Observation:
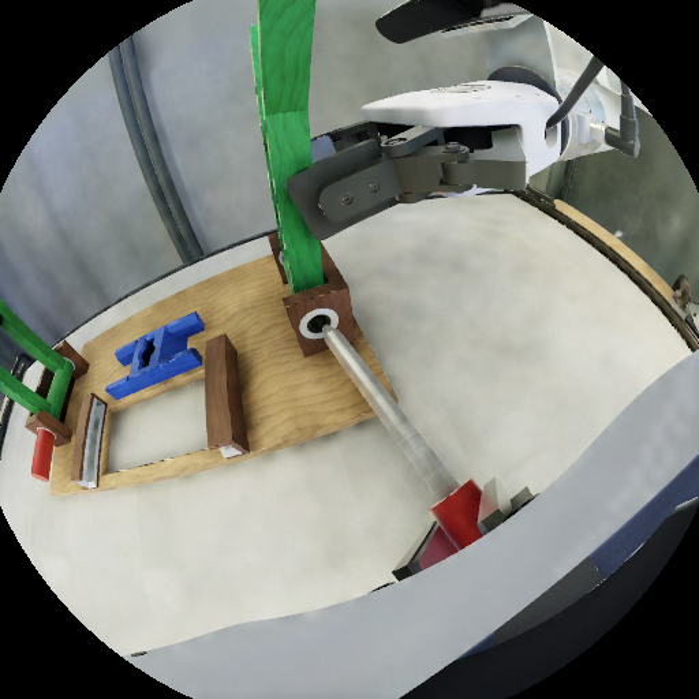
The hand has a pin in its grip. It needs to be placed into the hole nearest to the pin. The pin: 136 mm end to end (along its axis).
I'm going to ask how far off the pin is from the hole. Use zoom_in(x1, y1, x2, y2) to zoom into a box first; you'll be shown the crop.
zoom_in(250, 280, 390, 420)
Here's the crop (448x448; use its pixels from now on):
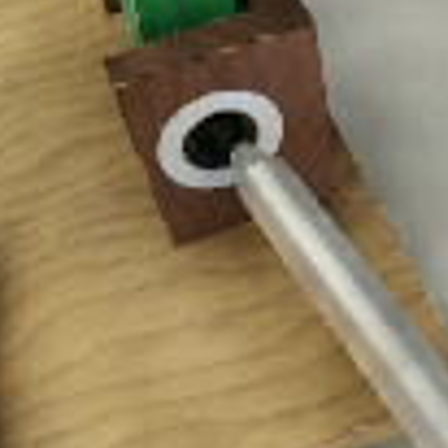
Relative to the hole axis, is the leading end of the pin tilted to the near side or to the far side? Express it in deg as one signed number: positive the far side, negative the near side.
0
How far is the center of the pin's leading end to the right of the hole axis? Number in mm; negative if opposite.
+2
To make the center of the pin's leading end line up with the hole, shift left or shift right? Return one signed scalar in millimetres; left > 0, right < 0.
+2
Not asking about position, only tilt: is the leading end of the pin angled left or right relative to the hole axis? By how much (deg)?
10° left
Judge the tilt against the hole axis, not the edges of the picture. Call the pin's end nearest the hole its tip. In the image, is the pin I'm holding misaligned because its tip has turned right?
No
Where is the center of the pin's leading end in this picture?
(241, 151)
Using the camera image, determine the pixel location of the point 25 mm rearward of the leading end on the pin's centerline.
(318, 254)
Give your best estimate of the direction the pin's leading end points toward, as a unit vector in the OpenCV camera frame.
[-0.50, -0.64, 0.58]
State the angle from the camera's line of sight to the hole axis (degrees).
45
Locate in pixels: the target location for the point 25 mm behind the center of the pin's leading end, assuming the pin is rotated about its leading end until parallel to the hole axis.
(291, 268)
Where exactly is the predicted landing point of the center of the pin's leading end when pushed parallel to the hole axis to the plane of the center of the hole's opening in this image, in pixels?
(236, 139)
